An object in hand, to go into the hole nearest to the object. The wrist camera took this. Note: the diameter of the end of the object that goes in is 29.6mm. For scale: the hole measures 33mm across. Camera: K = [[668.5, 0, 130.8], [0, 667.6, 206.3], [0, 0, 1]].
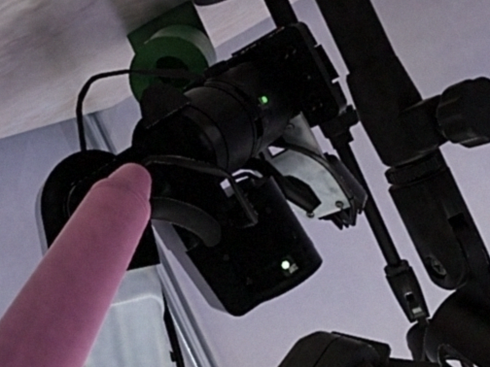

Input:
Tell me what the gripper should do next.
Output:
Tilt the object's rear end 4° to the right and 9° toward the top of the picture, pivoting on its leading end. Shift the object 14.5 mm to the left and 3.6 mm toward the top of the picture. Then slide it straight in.

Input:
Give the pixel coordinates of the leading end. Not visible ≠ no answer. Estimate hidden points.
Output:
[134, 177]

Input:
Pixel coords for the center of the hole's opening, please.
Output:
[169, 77]

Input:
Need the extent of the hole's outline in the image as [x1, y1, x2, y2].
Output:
[147, 56, 190, 99]

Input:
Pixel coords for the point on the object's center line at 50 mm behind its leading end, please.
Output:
[103, 234]

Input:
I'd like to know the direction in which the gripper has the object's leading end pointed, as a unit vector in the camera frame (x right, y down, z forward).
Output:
[0.27, -0.52, 0.82]

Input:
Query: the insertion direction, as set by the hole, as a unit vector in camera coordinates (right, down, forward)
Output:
[0.20, -0.38, 0.90]

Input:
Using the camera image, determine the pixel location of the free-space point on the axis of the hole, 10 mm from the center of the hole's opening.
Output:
[167, 80]

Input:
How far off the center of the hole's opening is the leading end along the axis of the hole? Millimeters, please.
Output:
Unclear from nearly end-on: probably 180 to 233 mm. A look from the side would settle it.

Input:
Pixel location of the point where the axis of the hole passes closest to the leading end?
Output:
[104, 168]

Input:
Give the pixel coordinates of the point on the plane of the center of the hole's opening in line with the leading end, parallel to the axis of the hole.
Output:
[187, 83]
